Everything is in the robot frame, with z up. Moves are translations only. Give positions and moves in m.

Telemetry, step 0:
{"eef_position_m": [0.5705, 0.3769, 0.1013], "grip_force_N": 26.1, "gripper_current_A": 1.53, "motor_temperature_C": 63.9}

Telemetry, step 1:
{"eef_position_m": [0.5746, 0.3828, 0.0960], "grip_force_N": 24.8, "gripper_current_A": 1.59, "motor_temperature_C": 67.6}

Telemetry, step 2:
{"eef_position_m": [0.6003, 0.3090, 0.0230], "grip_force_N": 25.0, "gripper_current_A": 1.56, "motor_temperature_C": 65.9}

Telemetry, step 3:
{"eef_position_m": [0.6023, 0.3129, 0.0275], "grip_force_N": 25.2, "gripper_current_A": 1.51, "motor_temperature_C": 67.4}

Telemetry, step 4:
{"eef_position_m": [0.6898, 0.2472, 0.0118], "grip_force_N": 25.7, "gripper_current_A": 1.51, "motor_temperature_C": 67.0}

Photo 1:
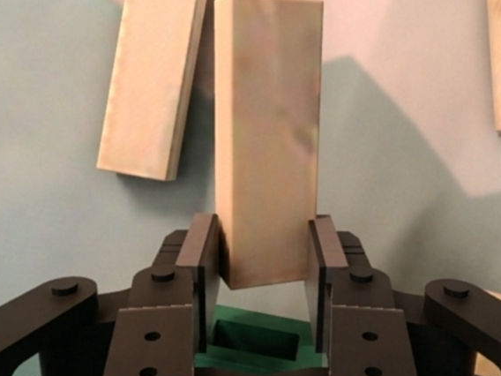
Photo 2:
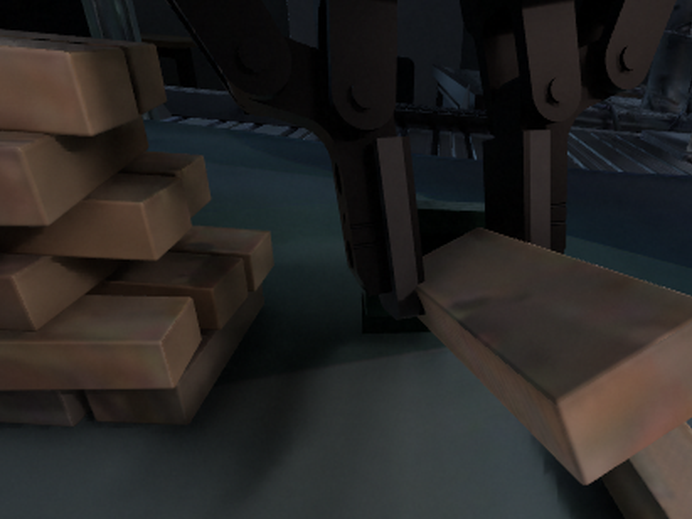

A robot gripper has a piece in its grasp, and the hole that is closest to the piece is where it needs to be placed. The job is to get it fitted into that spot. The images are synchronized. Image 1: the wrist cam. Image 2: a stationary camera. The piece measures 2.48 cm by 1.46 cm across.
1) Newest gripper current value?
1.51 A
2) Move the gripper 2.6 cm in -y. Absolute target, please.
[0.6898, 0.2212, 0.0118]
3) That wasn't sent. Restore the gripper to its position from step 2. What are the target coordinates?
[0.6003, 0.3090, 0.0230]
